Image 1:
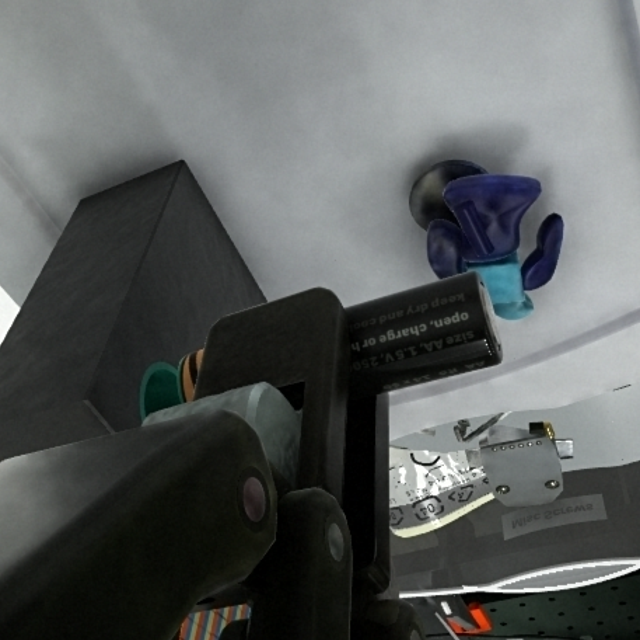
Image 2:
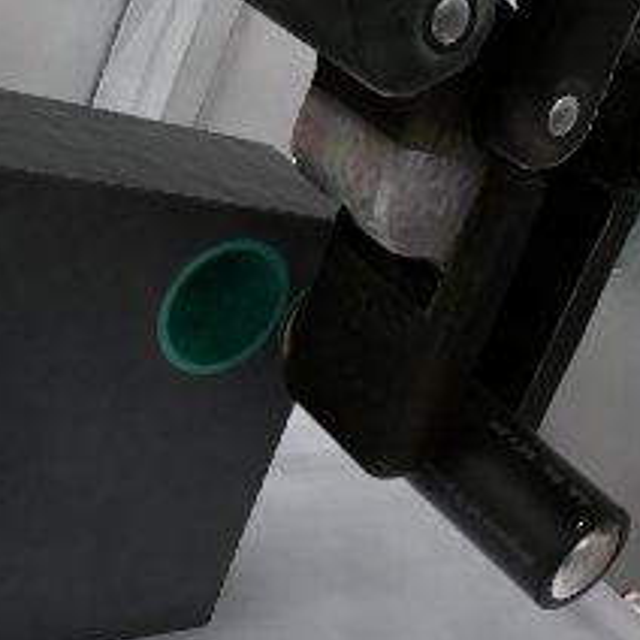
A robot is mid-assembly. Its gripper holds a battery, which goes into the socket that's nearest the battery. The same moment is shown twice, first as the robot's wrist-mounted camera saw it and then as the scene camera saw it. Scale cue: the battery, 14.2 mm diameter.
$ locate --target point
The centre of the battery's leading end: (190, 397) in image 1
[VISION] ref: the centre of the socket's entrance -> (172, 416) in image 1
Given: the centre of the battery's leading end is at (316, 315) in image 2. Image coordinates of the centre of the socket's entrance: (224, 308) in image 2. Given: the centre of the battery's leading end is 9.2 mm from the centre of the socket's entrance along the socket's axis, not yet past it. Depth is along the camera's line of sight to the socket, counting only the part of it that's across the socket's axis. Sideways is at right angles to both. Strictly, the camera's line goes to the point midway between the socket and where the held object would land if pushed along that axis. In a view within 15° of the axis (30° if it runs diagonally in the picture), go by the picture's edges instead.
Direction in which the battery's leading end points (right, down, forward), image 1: [-0.90, 0.25, 0.37]
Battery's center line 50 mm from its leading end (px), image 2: (584, 559)
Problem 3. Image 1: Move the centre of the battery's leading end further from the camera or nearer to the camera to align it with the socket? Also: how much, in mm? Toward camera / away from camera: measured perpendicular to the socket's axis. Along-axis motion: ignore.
Further, 8 mm
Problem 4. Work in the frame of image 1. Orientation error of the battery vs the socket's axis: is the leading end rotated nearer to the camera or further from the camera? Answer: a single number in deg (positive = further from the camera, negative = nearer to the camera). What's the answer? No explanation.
-1
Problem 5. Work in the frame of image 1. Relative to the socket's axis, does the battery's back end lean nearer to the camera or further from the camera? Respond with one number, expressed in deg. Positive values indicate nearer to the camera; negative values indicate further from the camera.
-1
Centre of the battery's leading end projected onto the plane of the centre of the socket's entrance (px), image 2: (278, 280)
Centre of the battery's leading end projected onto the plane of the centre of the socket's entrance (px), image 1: (145, 408)
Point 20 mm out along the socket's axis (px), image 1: (270, 391)
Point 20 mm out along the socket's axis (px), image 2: (308, 392)
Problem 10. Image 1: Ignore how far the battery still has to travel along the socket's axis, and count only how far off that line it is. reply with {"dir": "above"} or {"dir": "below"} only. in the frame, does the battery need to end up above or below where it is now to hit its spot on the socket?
{"dir": "below"}
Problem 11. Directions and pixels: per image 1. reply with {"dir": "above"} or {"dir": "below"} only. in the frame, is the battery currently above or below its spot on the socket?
{"dir": "above"}
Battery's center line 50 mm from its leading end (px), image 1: (486, 316)
